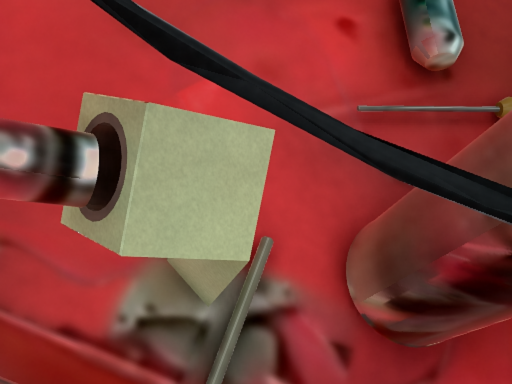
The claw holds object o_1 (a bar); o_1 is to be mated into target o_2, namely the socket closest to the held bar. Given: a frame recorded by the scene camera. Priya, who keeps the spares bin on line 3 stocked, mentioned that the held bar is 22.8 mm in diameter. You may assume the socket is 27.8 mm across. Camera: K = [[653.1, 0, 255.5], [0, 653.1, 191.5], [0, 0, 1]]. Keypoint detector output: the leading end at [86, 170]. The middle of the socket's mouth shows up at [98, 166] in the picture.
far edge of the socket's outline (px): [78, 164]
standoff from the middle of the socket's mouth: 4 mm

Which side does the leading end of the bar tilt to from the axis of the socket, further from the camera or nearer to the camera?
nearer
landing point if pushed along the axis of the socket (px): [98, 172]
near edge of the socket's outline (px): [120, 169]
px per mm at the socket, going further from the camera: 1.5
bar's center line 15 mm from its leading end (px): [36, 163]
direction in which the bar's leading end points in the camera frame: [0.84, 0.12, 0.53]

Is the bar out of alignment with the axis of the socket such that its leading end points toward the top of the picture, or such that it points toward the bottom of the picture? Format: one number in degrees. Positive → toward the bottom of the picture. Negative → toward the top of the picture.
0.6
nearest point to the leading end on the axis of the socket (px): [86, 165]
